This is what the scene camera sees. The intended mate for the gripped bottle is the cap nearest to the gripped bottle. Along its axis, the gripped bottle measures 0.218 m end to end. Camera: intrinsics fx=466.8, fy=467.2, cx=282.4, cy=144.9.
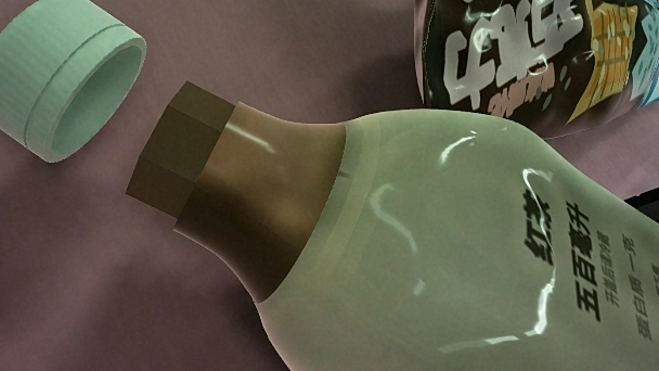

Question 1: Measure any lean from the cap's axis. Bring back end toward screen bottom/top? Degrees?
Toward screen bottom, 9°
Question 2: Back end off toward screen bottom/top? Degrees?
Toward screen top, 9°
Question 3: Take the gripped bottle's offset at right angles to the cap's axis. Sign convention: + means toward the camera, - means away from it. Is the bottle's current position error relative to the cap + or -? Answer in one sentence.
The error is +.
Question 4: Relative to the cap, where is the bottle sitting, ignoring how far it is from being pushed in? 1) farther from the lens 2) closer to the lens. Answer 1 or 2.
2
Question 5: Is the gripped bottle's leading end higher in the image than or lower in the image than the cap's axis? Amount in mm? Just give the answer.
0 mm
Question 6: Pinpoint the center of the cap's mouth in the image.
[99, 100]
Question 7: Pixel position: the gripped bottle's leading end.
[158, 139]
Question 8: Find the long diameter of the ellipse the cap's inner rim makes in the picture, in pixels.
135
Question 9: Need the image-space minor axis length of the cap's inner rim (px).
40
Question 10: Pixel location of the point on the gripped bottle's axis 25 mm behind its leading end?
[271, 195]
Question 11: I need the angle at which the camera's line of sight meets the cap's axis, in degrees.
74
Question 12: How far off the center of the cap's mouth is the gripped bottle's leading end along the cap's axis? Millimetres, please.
15 mm
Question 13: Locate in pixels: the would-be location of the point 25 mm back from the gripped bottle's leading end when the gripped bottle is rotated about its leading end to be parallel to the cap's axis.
[262, 211]
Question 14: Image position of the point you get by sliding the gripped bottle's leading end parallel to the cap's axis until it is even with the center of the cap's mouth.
[95, 95]
